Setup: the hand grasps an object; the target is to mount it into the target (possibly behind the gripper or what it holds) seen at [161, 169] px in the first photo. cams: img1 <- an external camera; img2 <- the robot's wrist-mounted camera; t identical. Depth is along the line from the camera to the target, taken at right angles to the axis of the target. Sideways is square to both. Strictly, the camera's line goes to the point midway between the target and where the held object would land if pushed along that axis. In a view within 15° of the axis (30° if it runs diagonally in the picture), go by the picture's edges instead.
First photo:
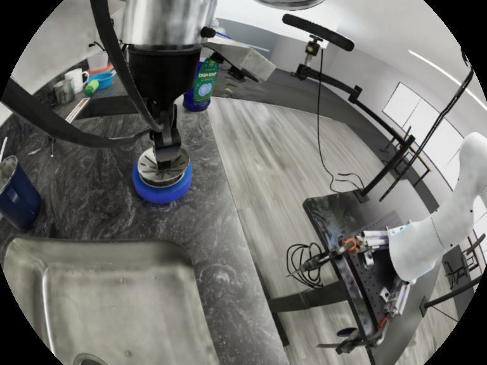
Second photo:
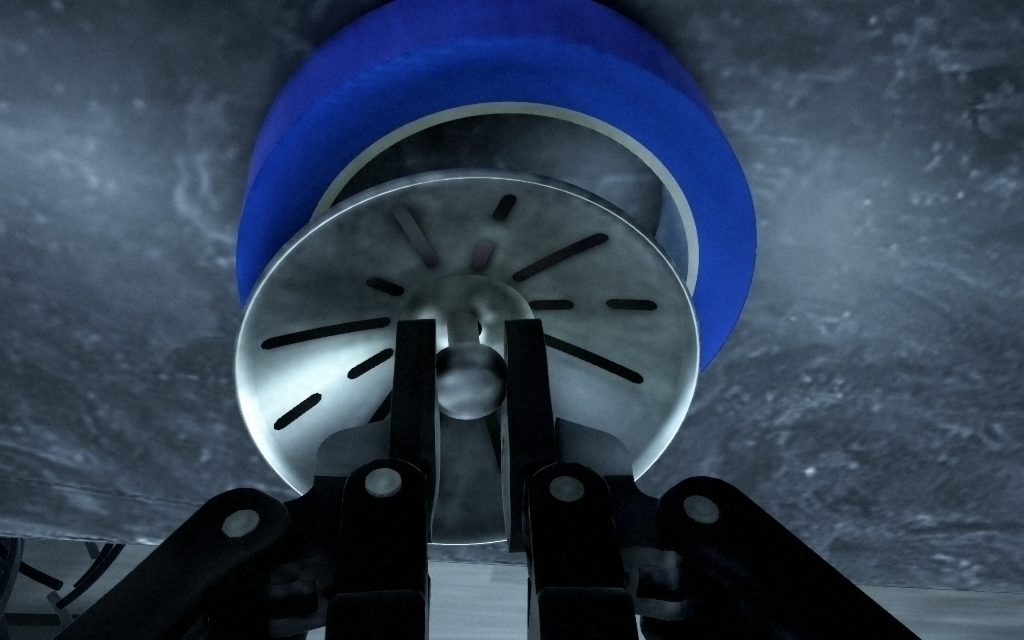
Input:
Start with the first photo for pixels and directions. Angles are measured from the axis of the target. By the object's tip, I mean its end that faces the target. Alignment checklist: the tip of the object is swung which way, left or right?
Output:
right
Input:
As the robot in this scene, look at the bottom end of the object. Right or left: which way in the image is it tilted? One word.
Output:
right
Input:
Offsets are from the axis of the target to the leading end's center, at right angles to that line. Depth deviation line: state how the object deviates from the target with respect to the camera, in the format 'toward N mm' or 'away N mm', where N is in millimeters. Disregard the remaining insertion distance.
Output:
toward 7.1 mm
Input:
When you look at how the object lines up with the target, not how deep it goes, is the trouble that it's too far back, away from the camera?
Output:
No
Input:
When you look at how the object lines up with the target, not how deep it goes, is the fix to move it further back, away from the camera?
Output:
Yes
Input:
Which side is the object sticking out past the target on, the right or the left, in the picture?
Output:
right
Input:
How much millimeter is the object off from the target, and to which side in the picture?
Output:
4.4 mm to the right
